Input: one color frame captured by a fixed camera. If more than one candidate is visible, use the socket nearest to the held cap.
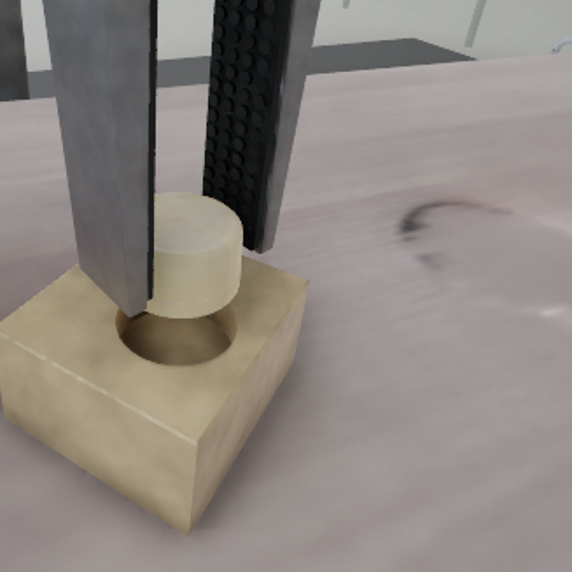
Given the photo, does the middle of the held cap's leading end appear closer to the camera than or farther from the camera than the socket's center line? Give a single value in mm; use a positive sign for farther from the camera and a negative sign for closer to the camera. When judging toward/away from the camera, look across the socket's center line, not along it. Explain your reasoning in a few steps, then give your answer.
Lower end at (178, 278), socket at (176, 320)
Gap along the axis ≈ 11.0 mm
Pushed straight in, it lands at (176, 312)
Its miss has a component of 8.1 px farther from the camera
Scale that way ≈ 2.65 px/mm
Offset = 8.1 / 2.65 = 3.1 mm
Answer: 3.1
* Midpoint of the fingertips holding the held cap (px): (179, 249)
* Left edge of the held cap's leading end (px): (118, 274)
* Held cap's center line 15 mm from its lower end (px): (181, 227)
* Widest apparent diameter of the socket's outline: 122 px
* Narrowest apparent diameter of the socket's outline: 84 px
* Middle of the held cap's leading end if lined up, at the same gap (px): (178, 286)
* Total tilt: 0°
